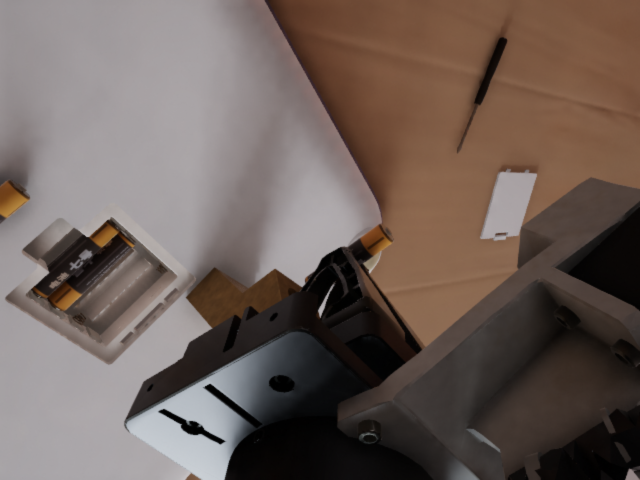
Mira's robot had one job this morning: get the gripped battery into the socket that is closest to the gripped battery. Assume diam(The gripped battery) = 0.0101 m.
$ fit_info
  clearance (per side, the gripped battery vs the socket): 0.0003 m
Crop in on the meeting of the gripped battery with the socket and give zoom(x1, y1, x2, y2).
zoom(270, 220, 370, 320)
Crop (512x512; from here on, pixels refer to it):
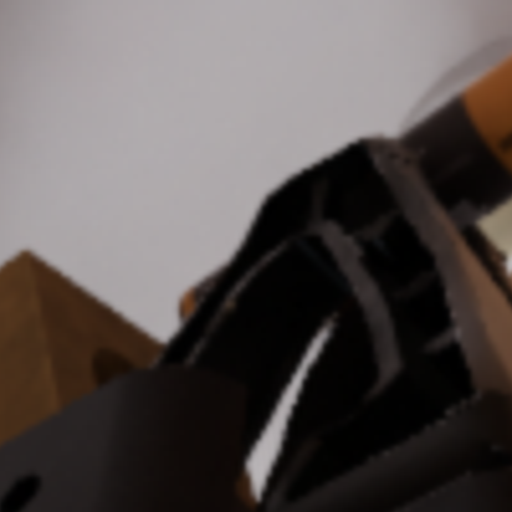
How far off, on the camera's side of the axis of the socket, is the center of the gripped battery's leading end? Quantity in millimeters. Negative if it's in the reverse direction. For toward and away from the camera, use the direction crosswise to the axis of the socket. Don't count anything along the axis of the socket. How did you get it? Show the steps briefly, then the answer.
Leading end at (210, 343), socket at (132, 397)
Gap along the axis ≈ 8.1 mm
Pushed straight in, it lands at (143, 391)
Its miss has a component of 12.6 px away from the camera
Scale that way ≈ 4.37 px/mm
Offset = 12.6 / 4.37 = 2.9 mm
Answer: -2.9
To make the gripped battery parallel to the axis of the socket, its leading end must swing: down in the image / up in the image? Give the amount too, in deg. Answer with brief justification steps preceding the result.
Leading end at (210, 343)
30 mm back along its center line: (474, 153)
If it were straight, that would be at (474, 152)
The difference has a component of 1.0 px down in the image
At about 11.61 px/mm, that's 1.0 / 11.61 = 0.1 mm
Its tail end leans asin(0.1 / 30) = 0° that way
Answer: 0 deg
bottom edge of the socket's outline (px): (167, 446)
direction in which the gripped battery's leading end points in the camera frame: [-0.76, 0.57, 0.30]
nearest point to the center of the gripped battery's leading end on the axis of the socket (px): (200, 348)
